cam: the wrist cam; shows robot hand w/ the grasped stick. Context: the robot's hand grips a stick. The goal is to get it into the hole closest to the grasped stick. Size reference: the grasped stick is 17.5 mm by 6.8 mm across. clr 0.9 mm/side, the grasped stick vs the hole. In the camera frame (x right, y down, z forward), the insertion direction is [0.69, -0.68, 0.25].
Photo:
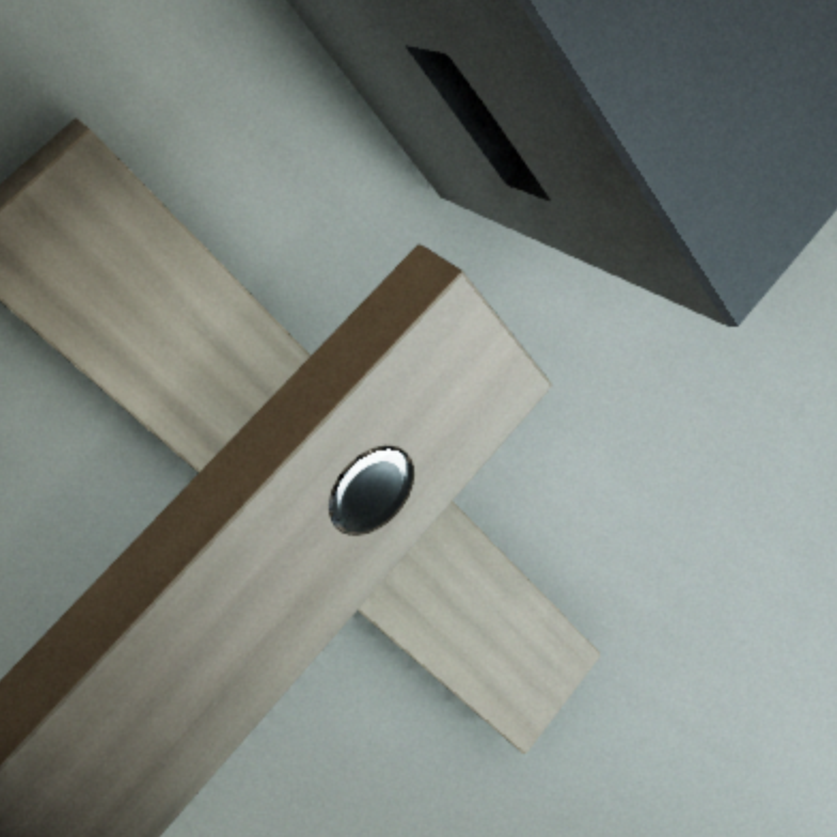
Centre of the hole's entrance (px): (480,124)
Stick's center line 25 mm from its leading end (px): (282,541)
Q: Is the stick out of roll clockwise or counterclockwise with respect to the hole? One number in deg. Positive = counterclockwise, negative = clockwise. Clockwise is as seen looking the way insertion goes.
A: -7.6
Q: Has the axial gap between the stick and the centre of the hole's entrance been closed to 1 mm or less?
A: No
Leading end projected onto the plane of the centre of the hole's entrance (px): (590,206)
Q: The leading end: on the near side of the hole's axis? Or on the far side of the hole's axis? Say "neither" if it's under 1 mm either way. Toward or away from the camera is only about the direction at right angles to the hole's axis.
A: Near side
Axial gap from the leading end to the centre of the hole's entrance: 13.5 mm
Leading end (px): (489,314)
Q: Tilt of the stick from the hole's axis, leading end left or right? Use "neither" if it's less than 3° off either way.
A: neither
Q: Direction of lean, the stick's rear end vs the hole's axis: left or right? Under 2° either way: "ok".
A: ok
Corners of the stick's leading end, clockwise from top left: (419,239), (464,268), (555,385), (510,353)
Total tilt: 1.0°
